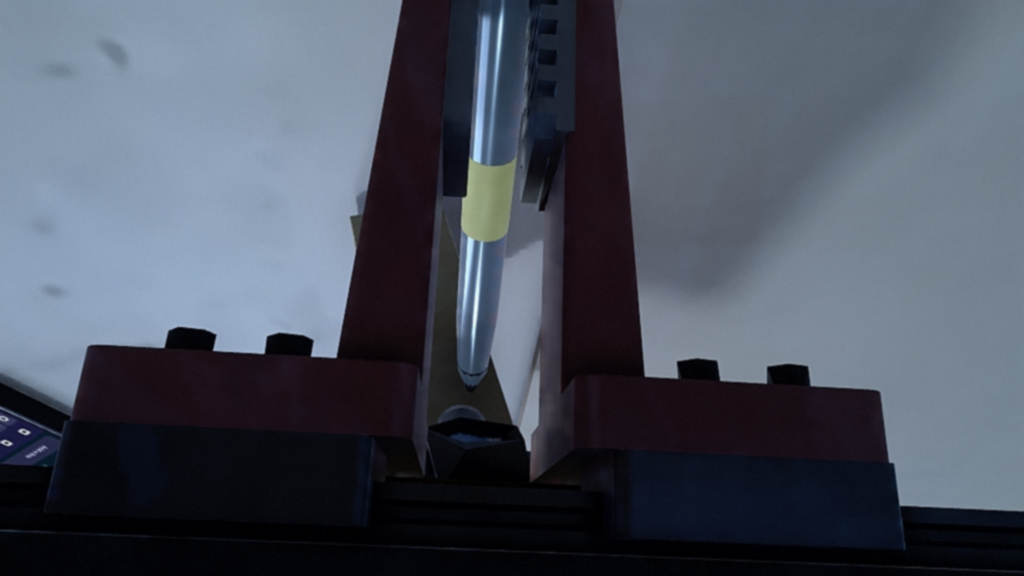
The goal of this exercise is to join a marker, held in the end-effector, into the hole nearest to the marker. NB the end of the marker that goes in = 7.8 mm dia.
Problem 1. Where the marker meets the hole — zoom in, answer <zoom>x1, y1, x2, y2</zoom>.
<zoom>380, 290, 590, 500</zoom>
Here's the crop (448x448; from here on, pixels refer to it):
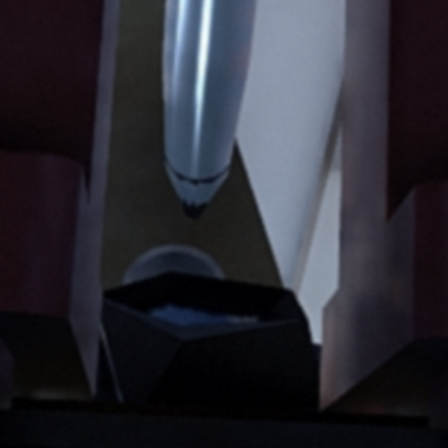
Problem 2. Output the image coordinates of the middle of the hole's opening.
(174, 287)
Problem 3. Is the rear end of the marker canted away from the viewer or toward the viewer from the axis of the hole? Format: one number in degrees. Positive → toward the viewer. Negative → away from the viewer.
1
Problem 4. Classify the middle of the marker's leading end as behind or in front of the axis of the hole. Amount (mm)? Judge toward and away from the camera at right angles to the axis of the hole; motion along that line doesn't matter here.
behind, 7.9 mm
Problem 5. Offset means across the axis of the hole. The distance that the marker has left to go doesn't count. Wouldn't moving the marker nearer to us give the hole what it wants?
Yes
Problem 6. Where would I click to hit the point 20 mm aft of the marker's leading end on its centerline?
(203, 94)
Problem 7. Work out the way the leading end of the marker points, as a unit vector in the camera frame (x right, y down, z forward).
[-0.09, 0.68, 0.72]
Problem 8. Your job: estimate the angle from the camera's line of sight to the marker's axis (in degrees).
36°
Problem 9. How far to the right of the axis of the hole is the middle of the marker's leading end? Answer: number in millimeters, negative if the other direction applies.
2.2
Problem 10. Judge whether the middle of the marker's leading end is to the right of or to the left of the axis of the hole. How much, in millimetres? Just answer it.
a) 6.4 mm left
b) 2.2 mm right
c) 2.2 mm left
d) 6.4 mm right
b
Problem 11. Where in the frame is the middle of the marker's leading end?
(193, 210)
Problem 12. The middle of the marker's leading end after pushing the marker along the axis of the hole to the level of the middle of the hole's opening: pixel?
(193, 227)
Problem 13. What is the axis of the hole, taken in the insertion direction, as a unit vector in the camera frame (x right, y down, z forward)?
[-0.04, 0.70, 0.71]
